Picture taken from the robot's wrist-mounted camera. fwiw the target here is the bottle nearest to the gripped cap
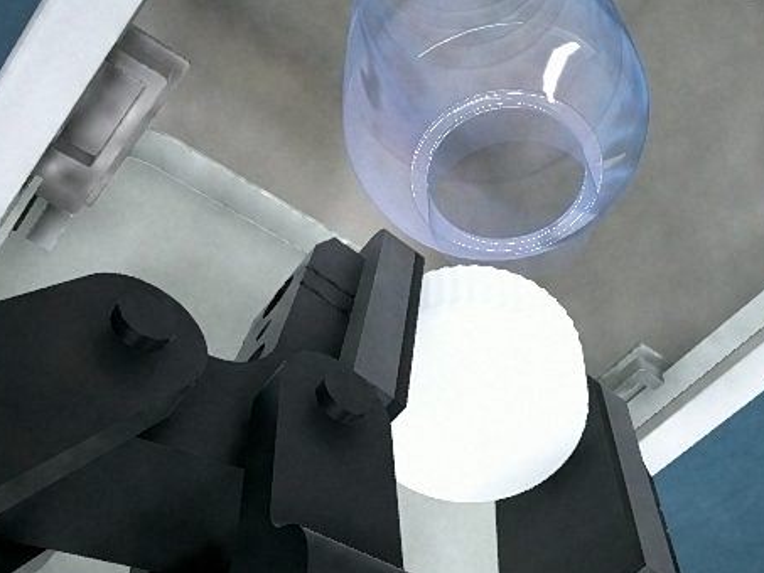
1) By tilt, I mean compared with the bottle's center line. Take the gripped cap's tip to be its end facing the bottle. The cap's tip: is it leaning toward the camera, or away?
away
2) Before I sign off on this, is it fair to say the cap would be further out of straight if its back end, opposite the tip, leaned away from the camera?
No
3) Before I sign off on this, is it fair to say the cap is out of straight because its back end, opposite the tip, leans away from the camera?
No
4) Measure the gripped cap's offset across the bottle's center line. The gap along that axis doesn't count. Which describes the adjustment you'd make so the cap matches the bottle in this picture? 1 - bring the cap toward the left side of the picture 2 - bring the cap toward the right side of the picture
2
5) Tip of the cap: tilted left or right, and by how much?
Right by 2.8°
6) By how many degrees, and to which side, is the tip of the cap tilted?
2.8° to the right
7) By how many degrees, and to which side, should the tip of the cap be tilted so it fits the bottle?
2.8° to the left
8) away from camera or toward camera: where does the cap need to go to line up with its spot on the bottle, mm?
toward camera, 12.8 mm
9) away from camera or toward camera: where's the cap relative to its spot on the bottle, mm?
away from camera, 12.8 mm
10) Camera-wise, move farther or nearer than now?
Nearer
